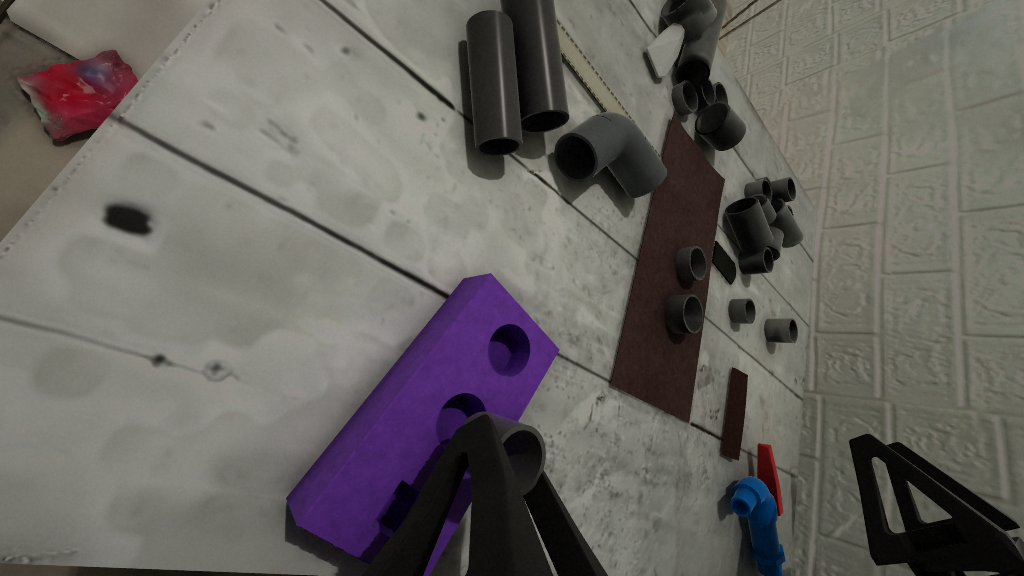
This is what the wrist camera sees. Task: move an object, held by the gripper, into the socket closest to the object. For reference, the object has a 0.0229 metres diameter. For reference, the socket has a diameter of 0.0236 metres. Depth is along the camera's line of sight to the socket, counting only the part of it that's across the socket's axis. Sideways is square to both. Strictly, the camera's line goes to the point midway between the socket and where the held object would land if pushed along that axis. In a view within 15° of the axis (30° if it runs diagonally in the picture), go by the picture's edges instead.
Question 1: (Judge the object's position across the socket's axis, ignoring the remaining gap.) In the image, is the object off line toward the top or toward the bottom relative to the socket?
Toward the bottom
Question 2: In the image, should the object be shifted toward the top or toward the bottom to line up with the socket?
Toward the top
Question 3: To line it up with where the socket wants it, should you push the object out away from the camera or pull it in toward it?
Pull in
